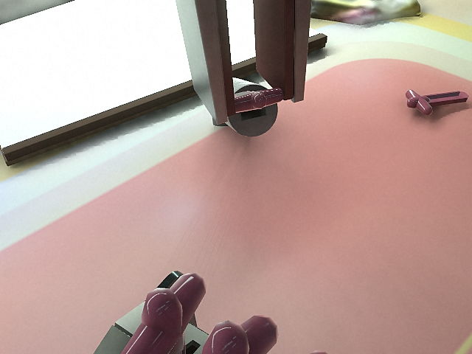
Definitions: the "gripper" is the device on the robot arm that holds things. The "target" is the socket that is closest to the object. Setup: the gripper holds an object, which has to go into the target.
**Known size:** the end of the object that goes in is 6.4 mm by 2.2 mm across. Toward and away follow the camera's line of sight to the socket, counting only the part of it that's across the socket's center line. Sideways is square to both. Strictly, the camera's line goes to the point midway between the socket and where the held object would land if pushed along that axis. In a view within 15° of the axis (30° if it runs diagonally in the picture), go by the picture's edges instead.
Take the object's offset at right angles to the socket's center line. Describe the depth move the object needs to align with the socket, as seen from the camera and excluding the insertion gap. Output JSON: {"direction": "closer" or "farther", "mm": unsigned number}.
{"direction": "farther", "mm": 8.3}
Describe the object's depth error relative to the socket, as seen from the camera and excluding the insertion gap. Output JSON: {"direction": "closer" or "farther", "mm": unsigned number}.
{"direction": "closer", "mm": 8.3}
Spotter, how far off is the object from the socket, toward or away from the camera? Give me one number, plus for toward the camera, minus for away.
+8.3 mm
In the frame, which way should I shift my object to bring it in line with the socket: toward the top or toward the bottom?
bottom
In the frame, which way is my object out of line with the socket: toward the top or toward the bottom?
top
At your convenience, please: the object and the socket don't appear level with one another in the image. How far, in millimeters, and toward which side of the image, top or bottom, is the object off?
Toward the top, 2.9 mm
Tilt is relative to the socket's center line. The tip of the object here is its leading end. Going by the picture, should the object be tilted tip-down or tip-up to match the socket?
tip-up
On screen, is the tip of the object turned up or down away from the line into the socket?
down
